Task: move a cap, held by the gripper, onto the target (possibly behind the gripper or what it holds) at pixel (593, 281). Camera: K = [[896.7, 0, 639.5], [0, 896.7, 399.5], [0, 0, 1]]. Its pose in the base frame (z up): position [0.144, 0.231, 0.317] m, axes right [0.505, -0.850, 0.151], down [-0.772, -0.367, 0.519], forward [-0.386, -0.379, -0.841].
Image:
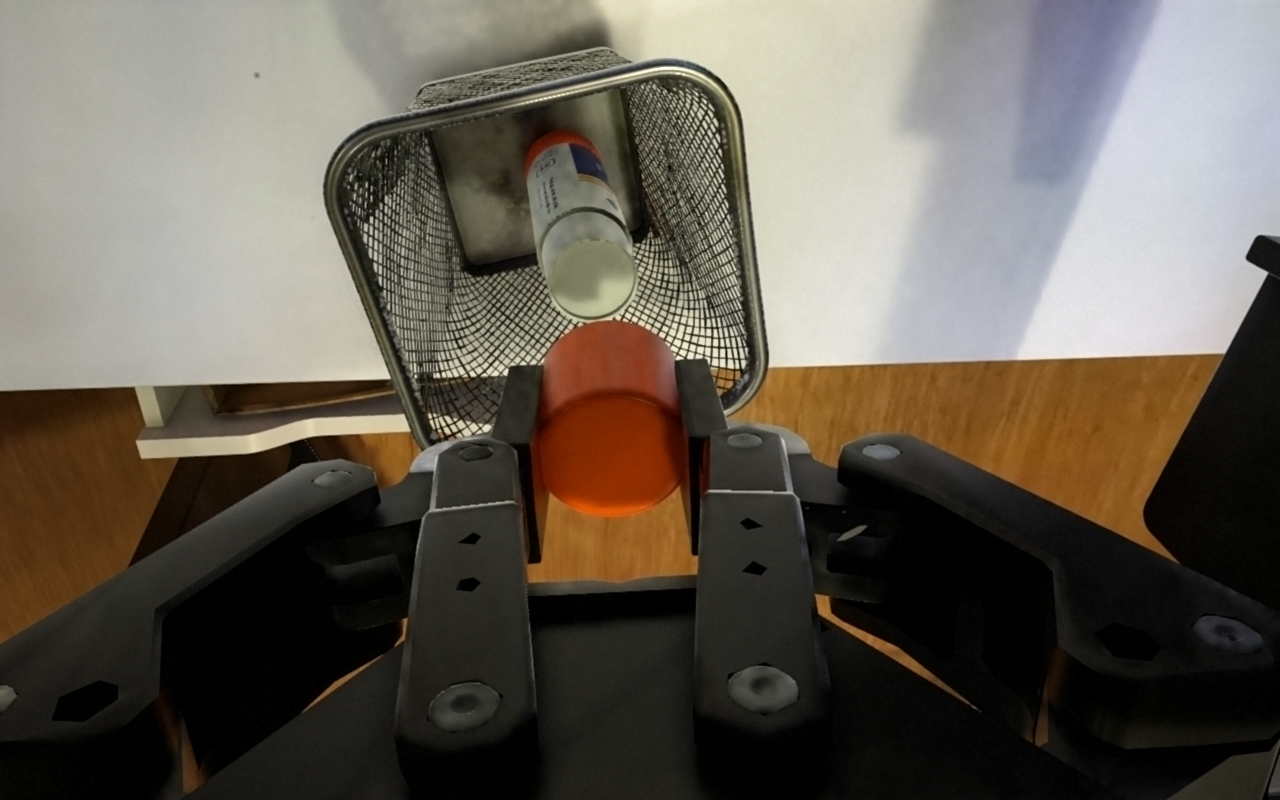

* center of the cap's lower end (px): (610, 382)
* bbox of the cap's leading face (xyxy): [539, 319, 680, 440]
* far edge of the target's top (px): (603, 321)
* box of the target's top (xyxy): [546, 237, 638, 322]
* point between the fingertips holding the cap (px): (612, 409)
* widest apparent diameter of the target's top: 92 px
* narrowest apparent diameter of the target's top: 82 px
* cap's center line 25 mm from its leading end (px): (613, 457)
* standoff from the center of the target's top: 64.9 mm
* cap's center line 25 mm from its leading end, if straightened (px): (628, 455)
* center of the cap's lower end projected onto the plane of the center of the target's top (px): (578, 254)
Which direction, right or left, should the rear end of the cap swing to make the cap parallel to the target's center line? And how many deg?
right, 6°
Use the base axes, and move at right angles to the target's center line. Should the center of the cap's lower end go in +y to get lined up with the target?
no
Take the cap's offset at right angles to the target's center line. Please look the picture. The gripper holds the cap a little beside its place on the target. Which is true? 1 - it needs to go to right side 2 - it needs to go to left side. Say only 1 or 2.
1
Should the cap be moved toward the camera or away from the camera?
away from the camera
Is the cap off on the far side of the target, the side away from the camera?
No
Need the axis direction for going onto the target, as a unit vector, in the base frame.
[0.00, 0.00, -1.00]
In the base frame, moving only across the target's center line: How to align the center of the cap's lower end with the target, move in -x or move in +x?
-x
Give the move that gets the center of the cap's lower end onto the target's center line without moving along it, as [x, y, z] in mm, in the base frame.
[-4.9, -6.9, 0.0]
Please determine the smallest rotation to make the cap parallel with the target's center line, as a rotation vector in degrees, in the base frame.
[5, 4, 0]
